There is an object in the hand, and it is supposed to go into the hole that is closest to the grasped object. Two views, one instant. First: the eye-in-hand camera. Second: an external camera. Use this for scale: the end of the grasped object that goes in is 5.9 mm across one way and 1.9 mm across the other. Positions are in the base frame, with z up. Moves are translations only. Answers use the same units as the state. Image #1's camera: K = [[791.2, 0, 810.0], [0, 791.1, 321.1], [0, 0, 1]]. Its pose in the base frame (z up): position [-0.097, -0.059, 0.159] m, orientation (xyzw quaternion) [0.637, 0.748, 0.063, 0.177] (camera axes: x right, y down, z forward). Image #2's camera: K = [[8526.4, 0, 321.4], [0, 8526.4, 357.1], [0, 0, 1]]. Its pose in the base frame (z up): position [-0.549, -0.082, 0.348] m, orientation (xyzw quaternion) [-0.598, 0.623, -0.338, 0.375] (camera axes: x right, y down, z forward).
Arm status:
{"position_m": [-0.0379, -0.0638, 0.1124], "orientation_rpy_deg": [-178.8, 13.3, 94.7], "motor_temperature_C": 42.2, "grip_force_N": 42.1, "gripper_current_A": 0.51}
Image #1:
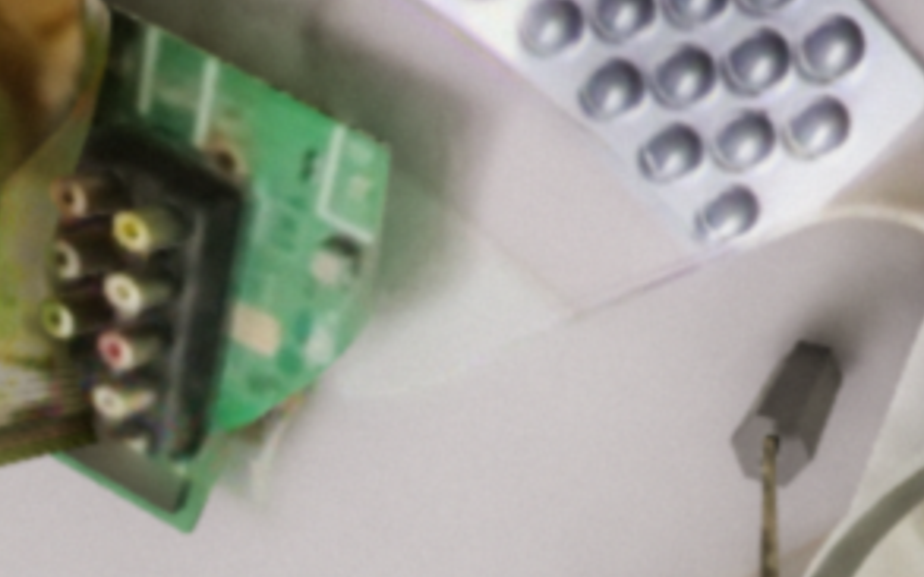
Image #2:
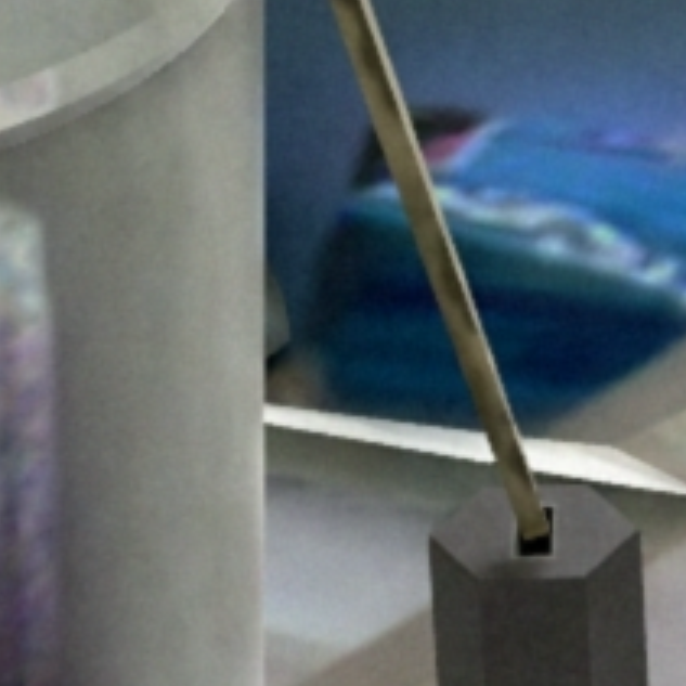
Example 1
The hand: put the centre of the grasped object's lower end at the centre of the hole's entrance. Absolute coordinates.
[-0.0349, -0.0636, 0.1107]
